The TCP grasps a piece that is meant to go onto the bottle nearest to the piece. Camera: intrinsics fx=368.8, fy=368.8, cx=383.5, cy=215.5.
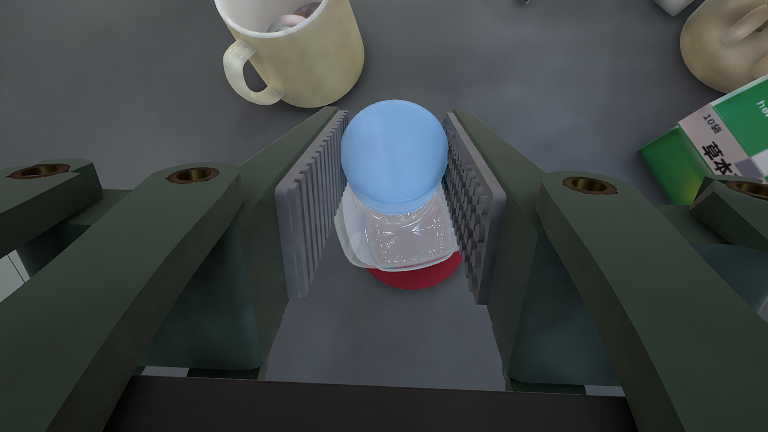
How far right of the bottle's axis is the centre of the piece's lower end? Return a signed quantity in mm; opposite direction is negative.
1.0
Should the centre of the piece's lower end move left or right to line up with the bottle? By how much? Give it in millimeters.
Left, 1.0 mm
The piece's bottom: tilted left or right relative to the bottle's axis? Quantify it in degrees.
Left, 4°
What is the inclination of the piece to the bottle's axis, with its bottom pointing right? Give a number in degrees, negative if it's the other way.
-4
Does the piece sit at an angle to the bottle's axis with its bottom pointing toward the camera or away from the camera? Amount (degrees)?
Away, 1°
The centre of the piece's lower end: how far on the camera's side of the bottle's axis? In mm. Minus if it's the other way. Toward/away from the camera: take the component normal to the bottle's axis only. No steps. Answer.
-1.6
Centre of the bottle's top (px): (395, 184)
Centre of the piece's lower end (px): (394, 168)
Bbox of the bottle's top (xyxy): [350, 140, 441, 230]
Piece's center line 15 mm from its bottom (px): (394, 153)
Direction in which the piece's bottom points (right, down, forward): [0.03, 0.16, 0.99]
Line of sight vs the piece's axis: 17°
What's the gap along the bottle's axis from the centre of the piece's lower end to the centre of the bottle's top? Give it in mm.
Hard to tell when looking along the axis: about 3 to 17 mm. A look from the side would help.
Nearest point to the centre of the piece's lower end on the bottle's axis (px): (392, 174)
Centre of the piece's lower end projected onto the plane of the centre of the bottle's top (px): (397, 179)
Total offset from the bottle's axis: 1.9 mm
